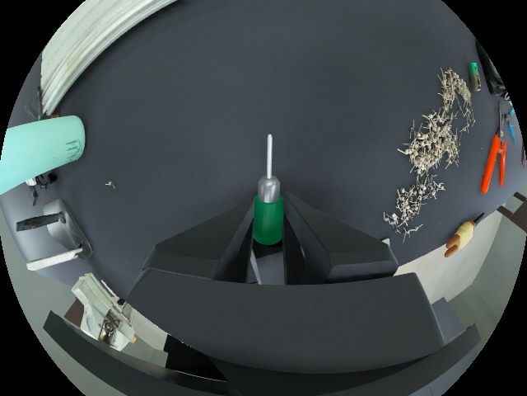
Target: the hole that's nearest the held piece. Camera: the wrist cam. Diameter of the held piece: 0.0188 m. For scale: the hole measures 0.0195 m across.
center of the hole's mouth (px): (276,237)
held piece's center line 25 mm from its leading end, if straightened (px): (262,200)

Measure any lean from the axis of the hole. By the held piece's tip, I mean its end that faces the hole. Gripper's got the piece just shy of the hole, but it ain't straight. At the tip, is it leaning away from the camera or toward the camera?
Away

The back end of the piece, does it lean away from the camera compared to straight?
No
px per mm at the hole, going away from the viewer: 0.9
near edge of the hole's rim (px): (277,247)
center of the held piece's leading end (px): (267,236)
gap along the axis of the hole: 1.4 mm

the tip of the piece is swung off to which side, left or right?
left

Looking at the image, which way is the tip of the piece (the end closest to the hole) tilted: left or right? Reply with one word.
left
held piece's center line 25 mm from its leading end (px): (268,201)
